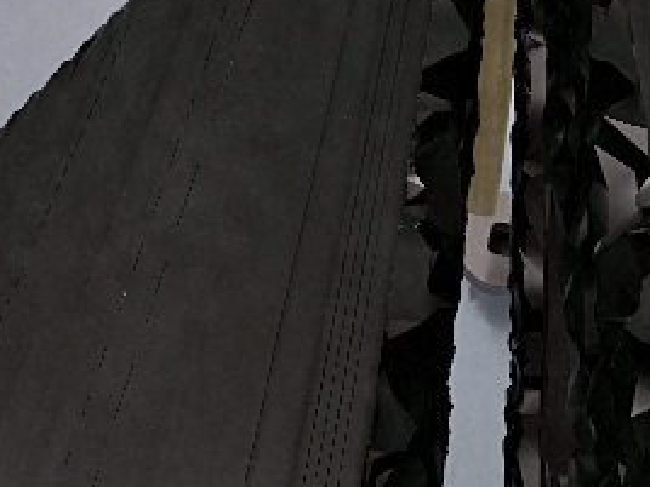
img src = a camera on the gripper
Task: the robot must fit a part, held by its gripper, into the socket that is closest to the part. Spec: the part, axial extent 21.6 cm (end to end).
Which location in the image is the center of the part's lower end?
(481, 200)

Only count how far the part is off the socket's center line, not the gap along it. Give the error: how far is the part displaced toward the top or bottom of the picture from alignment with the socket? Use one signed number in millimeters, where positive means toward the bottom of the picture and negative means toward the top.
-5 mm

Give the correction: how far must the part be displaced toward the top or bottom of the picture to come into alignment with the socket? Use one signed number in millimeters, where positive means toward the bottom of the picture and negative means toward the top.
+5 mm

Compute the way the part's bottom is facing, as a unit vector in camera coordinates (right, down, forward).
[0.02, 0.31, 0.95]

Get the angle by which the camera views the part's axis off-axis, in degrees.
14 deg

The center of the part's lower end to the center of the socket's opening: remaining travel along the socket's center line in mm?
Unclear from nearly end-on: roughly 22 to 52 mm. A look from the side would settle it.

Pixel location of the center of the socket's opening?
(505, 239)

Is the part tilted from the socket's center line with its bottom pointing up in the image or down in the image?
down

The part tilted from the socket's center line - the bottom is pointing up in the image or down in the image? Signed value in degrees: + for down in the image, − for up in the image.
+7
